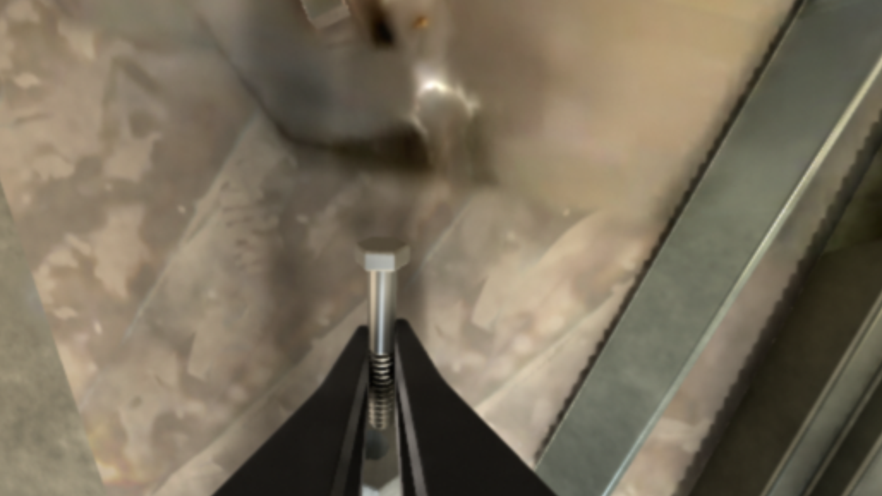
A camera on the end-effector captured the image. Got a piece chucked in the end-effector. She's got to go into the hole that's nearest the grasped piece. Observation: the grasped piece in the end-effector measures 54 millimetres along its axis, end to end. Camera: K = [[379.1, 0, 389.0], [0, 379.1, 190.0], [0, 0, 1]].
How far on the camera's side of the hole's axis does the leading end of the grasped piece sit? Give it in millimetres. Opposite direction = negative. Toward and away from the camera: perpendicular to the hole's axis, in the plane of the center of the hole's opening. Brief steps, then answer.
Leading end at (382, 420), hole at (371, 444)
Gap along the axis ≈ 8.3 mm
Pushed straight in, it lands at (379, 444)
Its miss has a component of 1.0 px away from the camera
Scale that way ≈ 2.83 px/mm
Offset = 1.0 / 2.83 = 0.4 mm
Answer: -0.4
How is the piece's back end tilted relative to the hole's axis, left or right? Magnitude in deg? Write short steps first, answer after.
Leading end at (382, 420)
50 mm back along its center line: (381, 258)
If it were straight, that would be at (398, 258)
The difference has a component of 17.0 px left
At about 3.72 px/mm, that's 17.0 / 3.72 = 4.6 mm
Its back end leans asin(4.6 / 50) = 5° that way, so its leading end points right
Answer: left, 5°
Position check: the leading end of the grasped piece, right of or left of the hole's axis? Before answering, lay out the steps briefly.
Leading end at (382, 420), hole at (371, 444)
Gap along the axis ≈ 8.3 mm
Pushed straight in, it lands at (379, 444)
Its miss has a component of 8.2 px right
Scale that way ≈ 3.37 px/mm
Offset = 8.2 / 3.37 = 2.4 mm
Answer: right
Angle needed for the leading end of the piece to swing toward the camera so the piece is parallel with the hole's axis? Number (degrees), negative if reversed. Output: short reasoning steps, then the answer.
If it were straight, the piece would be seen about 48° from end-on
It's seen about 48° from end-on
Its back end leans 48 - 48 = 0°
Answer: 0
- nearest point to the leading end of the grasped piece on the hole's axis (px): (373, 420)
